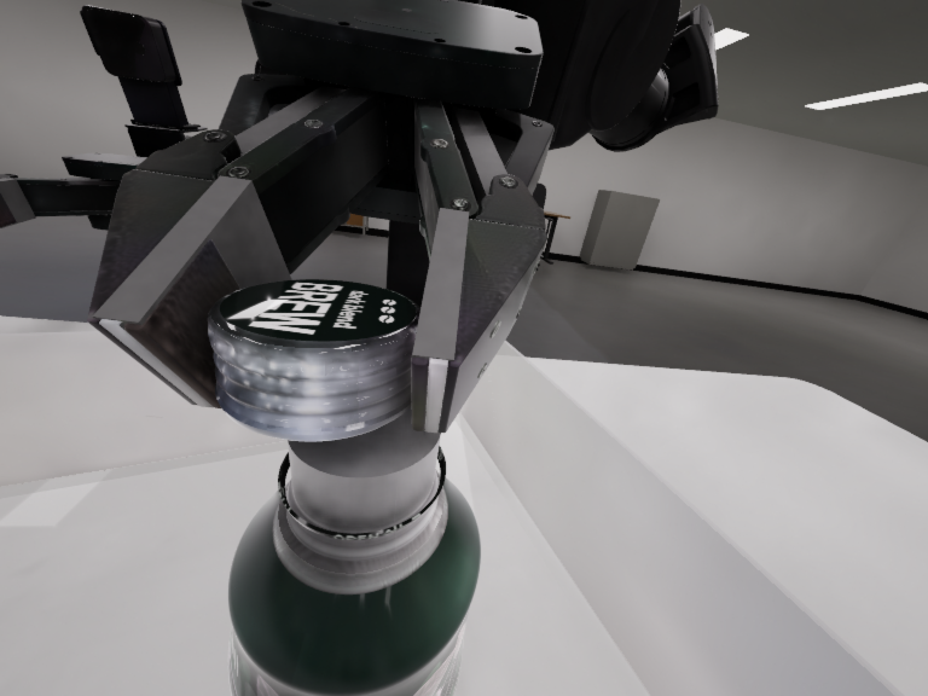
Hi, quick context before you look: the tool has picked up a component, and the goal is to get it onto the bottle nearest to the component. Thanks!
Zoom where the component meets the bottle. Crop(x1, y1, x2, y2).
crop(110, 220, 500, 610)
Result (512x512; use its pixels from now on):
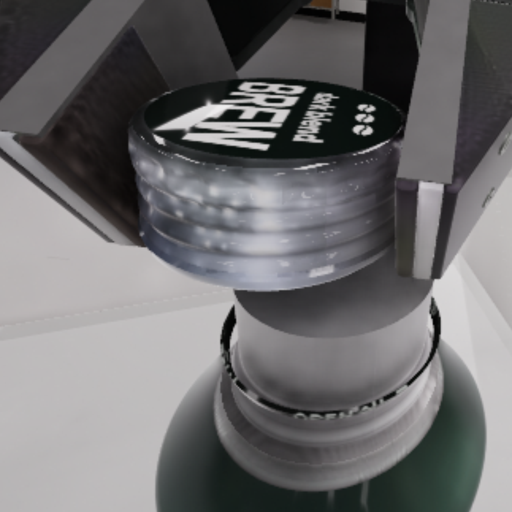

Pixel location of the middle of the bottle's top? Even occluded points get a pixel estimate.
(339, 262)

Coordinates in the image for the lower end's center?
(288, 216)

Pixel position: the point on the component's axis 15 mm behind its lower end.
(286, 129)

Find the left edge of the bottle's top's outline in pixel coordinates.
(232, 269)

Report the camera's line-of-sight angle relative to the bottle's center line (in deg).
51°

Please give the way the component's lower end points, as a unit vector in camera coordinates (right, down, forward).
[-0.14, 0.90, 0.42]

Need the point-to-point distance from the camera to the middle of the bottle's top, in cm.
8.3 cm

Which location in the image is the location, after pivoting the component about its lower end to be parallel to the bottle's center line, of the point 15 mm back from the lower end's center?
(286, 129)

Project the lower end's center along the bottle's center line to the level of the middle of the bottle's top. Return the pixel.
(289, 264)

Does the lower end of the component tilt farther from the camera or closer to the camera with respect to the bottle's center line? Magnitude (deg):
closer, 1°

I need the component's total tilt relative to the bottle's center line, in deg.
1°
